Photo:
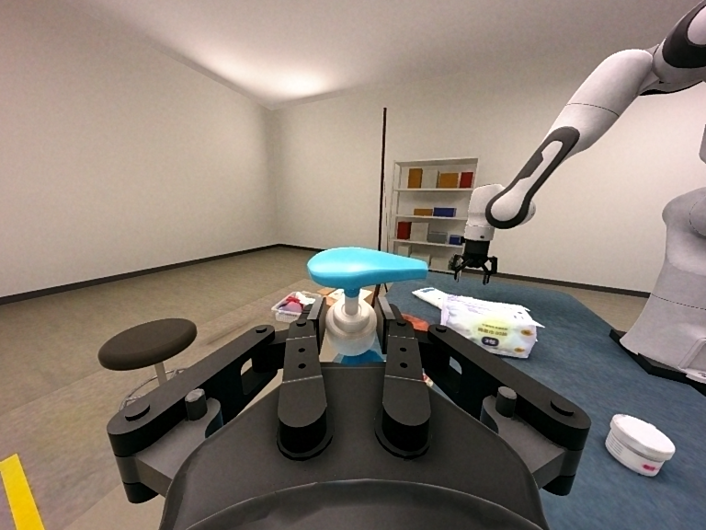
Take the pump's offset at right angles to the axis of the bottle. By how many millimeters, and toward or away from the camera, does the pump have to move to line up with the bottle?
13.3 mm toward the camera.
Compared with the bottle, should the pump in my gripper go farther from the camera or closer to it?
It should go closer to the camera.
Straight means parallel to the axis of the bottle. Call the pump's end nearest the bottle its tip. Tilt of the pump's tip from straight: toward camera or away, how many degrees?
Away, 24°
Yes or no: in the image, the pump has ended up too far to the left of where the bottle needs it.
Yes
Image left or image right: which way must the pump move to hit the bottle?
Image right
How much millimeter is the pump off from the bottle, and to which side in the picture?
9.1 mm to the left
